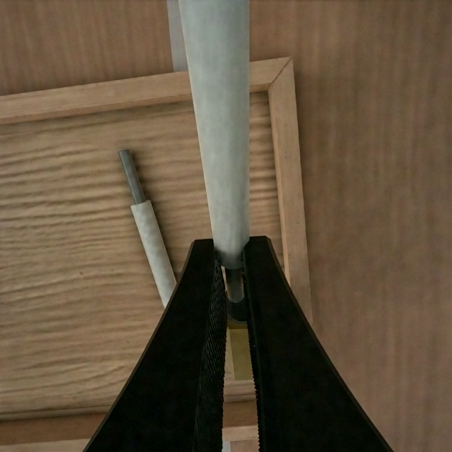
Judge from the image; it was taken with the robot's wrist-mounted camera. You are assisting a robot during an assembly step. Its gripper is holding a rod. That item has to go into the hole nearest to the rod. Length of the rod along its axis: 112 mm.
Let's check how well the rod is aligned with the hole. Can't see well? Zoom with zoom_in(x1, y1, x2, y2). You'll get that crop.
zoom_in(190, 220, 320, 350)
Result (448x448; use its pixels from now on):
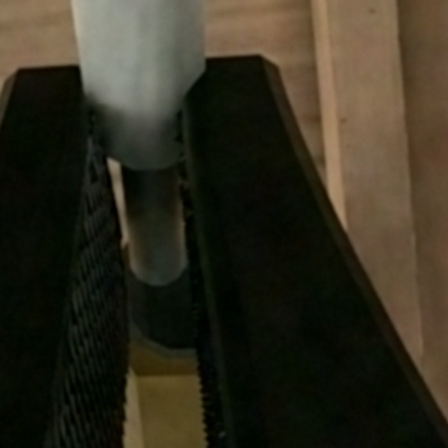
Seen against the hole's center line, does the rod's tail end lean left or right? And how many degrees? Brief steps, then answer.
Leading end at (157, 261)
30 mm back along its center line: (142, 56)
If it were straight, that would be at (139, 20)
The difference has a component of 1.4 px right
At about 15.07 px/mm, that's 1.4 / 15.07 = 0.1 mm
Its tail end leans asin(0.1 / 30) = 0° that way
Answer: 0°
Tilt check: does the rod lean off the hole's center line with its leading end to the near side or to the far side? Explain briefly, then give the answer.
If it were straight, the rod would be seen about 32° from end-on
It's seen about 26° from end-on
Its tail end leans 32 - 26 = 6° to the near side, so its leading end points to the far side
Answer: far side
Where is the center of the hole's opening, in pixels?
(183, 298)
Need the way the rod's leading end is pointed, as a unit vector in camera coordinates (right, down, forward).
[0.06, 0.61, 0.79]
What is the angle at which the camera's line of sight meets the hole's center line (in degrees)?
30°
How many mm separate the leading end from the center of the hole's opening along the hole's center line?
6.0 mm
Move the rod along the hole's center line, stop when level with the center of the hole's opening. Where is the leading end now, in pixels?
(160, 297)
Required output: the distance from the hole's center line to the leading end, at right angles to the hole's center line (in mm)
2.0 mm
